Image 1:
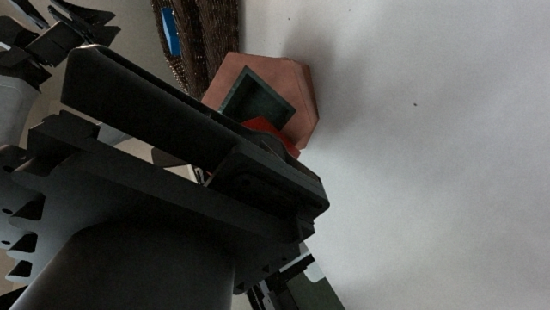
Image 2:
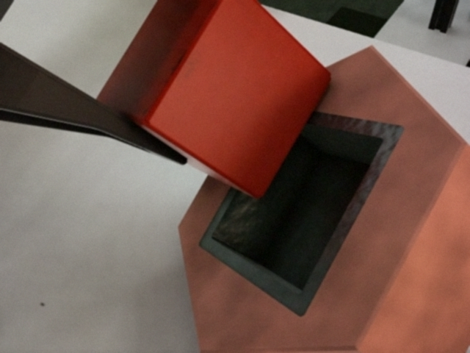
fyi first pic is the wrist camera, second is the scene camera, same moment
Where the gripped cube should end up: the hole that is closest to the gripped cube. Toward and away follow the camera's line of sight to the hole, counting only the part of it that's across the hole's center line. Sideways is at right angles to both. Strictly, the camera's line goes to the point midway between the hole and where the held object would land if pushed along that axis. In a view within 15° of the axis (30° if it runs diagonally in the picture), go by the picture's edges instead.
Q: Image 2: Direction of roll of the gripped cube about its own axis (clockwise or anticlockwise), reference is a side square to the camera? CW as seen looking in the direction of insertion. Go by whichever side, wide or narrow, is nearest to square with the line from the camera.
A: Anticlockwise
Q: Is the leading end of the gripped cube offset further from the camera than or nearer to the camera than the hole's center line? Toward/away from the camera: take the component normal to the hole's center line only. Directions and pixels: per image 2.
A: Further
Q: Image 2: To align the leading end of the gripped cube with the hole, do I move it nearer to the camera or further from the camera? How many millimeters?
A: 36.0 mm nearer
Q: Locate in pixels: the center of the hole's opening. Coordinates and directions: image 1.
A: (252, 113)
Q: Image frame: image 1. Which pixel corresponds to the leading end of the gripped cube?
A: (265, 151)
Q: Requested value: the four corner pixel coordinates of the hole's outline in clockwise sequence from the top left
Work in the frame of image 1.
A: (246, 72), (289, 111), (257, 150), (219, 116)
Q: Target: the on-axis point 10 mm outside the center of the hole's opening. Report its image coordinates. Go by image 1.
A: (248, 115)
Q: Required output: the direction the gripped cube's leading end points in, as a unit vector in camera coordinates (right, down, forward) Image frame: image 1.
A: [0.30, -0.31, 0.90]
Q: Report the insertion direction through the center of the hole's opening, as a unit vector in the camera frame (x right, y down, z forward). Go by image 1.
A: [0.29, -0.31, 0.91]
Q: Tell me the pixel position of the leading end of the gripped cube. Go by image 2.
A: (257, 126)
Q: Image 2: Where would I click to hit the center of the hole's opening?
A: (287, 193)
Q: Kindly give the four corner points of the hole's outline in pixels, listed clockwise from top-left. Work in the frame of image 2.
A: (278, 117), (384, 138), (299, 295), (210, 237)
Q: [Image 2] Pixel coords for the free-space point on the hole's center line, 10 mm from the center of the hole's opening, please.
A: (267, 179)
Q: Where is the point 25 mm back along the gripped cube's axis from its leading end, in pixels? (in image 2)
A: (210, 89)
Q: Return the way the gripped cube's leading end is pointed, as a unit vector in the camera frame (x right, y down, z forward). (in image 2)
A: [0.69, 0.46, 0.56]
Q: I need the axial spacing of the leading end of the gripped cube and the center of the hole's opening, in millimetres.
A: 1.3
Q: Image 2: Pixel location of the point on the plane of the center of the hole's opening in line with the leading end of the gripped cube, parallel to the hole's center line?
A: (259, 128)
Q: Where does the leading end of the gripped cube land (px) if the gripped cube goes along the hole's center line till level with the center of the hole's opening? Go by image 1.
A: (266, 151)
